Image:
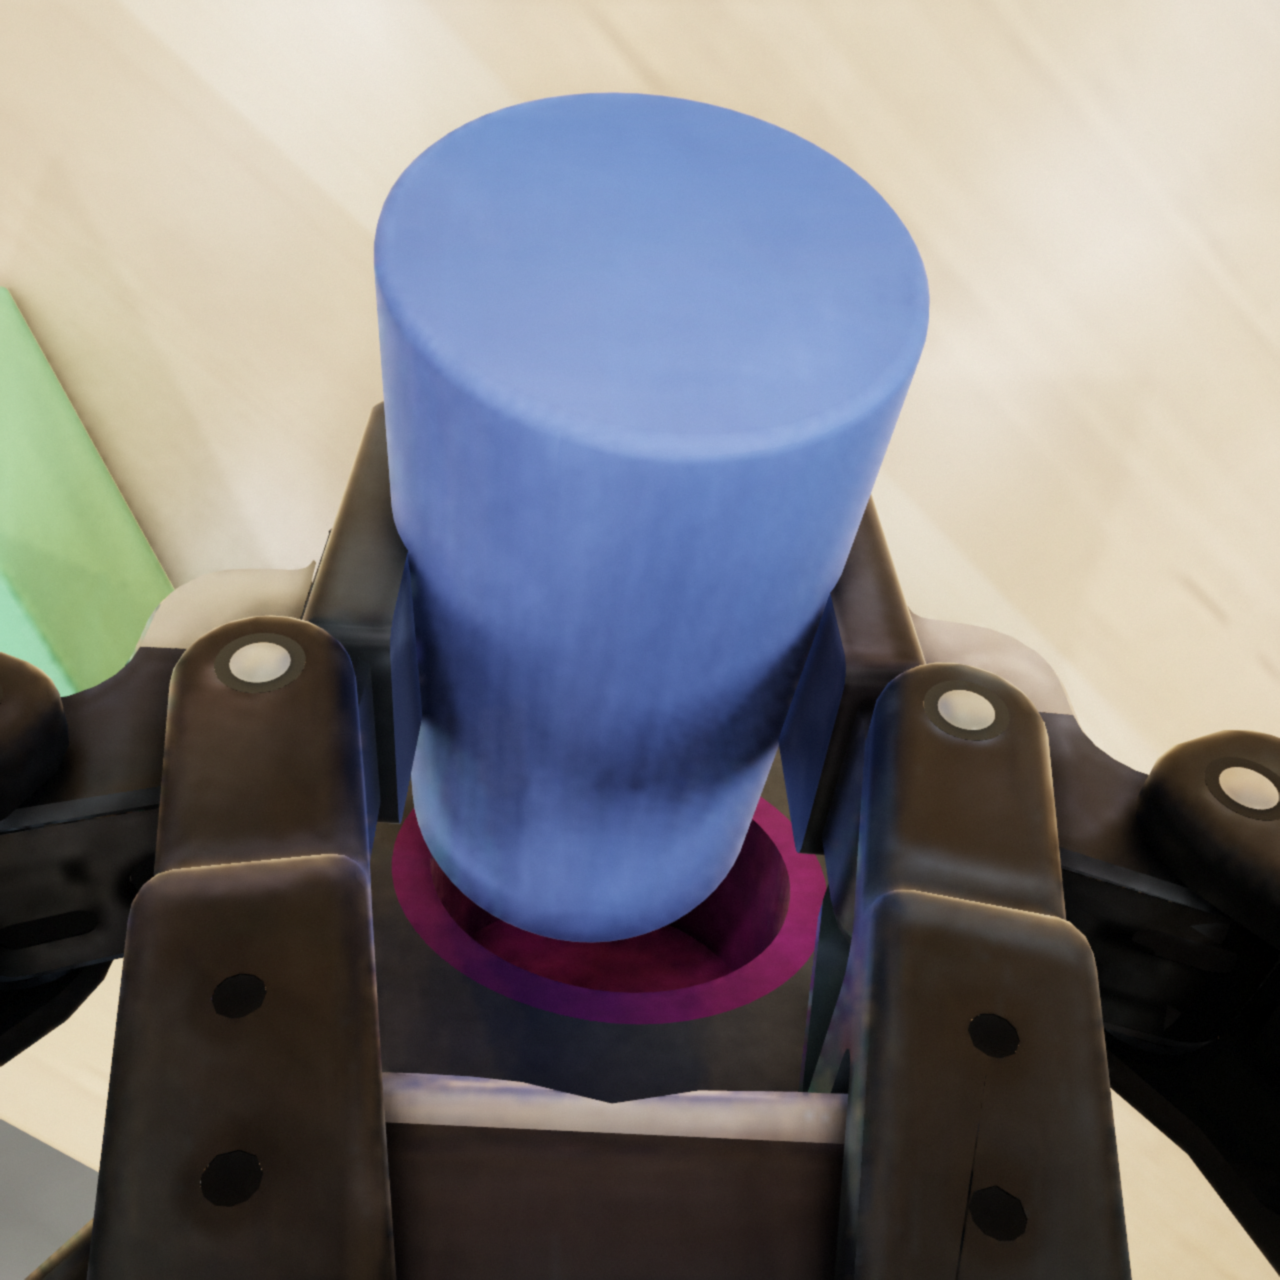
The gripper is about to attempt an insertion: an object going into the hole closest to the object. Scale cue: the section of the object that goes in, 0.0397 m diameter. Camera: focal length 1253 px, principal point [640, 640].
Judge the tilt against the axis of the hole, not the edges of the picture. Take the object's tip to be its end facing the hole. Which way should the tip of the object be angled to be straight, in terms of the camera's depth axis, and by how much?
Toward the camera, 27°

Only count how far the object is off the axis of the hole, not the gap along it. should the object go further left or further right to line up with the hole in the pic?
further right

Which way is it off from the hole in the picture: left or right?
Left

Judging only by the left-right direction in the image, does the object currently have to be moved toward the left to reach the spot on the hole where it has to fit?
No

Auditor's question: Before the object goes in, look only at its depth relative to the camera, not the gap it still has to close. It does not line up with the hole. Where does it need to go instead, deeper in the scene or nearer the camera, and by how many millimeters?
Nearer the camera, 1.9 mm

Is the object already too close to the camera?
No
